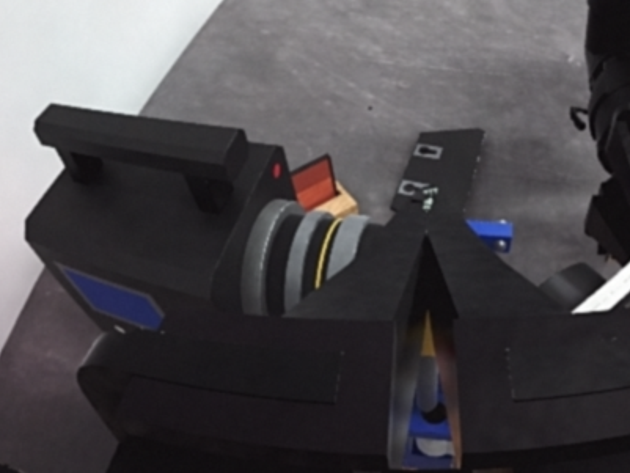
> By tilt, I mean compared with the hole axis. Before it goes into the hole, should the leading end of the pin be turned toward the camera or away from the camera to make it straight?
away
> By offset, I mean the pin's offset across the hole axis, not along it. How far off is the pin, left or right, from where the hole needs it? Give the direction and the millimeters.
2.5 mm left
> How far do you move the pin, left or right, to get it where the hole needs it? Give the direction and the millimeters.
2.5 mm right
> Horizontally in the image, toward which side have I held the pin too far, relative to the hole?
The left.
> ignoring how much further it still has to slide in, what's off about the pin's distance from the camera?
it's too far
